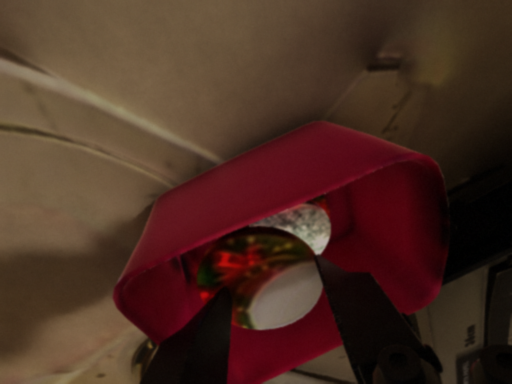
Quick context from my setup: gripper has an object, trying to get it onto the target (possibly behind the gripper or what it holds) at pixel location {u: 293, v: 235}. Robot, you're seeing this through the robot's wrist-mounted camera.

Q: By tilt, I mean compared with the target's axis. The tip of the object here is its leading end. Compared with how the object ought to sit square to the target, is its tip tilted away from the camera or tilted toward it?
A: Away from the camera
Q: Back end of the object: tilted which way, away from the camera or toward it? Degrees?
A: Toward the camera, 10.1°
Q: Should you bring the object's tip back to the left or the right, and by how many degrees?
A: The left, 9.3°
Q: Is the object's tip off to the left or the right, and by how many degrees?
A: The right, 9.3°
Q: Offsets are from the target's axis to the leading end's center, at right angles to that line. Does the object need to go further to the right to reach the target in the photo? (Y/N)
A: Y
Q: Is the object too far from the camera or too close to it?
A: Too close to the camera, by 9.6 mm.
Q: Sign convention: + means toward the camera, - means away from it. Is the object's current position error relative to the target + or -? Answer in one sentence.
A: The error is +.
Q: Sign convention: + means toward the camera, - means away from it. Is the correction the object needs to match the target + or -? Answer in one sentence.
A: The correction is -.
